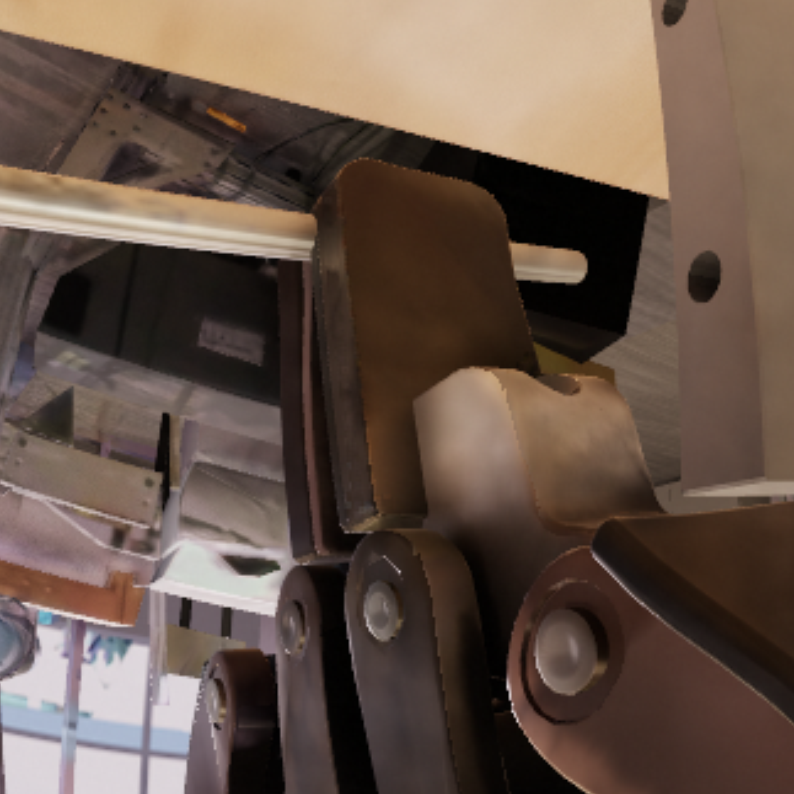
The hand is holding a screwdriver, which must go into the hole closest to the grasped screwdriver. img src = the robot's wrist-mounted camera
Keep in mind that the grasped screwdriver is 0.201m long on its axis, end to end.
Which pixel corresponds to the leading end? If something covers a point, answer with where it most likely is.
(577, 267)

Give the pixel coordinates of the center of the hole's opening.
(703, 276)

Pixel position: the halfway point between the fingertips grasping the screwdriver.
(386, 214)

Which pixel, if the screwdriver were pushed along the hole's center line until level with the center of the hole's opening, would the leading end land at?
(707, 292)

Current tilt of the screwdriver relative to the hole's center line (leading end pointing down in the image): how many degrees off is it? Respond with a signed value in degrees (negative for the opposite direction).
-4

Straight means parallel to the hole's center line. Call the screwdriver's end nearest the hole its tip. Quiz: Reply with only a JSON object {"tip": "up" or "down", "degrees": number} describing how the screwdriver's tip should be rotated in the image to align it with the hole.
{"tip": "down", "degrees": 4}

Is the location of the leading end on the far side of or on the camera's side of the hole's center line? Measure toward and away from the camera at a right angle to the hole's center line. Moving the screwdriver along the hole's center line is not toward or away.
Camera's side

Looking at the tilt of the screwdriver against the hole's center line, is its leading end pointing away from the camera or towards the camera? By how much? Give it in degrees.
18° away

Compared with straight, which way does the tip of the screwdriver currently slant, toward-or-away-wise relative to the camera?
Away from the camera
